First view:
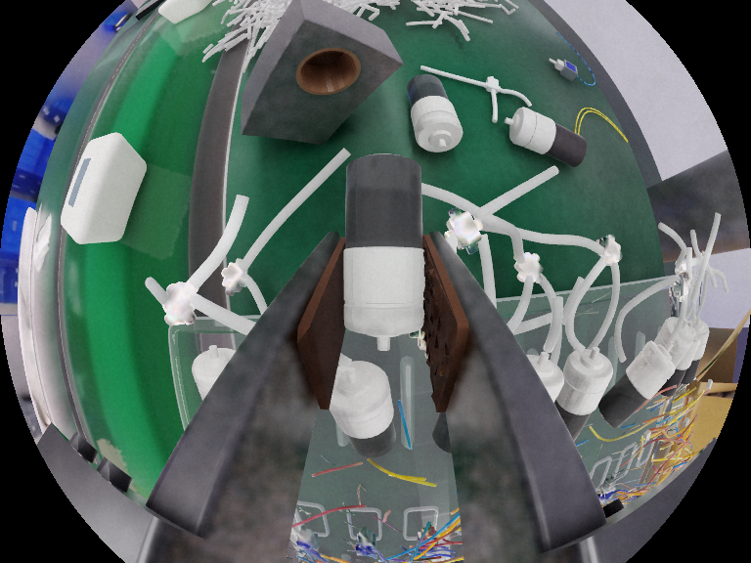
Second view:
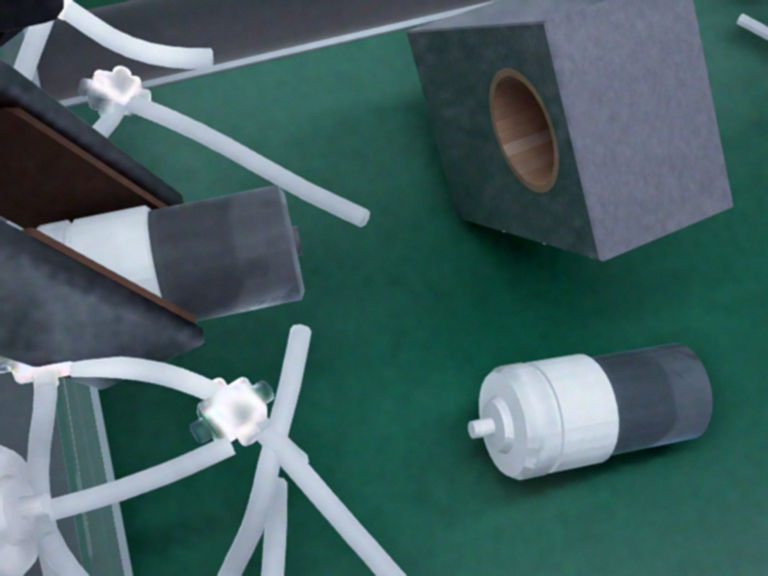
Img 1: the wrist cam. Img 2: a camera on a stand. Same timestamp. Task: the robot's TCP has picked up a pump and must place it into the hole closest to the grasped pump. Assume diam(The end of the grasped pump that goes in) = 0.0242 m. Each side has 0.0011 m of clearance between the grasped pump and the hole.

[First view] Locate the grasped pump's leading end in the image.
(383,163)
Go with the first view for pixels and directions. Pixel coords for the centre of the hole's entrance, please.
(328,72)
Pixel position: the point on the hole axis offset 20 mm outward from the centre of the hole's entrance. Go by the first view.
(335,99)
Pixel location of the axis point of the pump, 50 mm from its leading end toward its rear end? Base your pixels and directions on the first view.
(383,316)
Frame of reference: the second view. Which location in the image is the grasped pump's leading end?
(300,240)
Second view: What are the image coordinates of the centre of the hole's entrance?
(522,131)
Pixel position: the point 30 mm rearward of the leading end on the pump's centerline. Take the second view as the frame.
(157,269)
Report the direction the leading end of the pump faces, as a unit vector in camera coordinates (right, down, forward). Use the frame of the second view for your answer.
[0.98, -0.20, 0.07]
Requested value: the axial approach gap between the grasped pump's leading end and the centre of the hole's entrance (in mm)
61 mm
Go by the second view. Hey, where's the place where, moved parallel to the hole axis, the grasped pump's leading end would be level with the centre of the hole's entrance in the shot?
(549,145)
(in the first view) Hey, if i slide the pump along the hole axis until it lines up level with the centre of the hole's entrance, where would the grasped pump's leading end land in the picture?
(347,58)
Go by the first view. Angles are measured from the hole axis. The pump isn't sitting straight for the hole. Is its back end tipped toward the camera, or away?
Away
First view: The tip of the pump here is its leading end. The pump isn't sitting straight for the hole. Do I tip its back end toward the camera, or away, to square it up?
Toward
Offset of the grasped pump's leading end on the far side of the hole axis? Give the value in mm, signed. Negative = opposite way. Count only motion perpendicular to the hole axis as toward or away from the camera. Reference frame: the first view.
-6
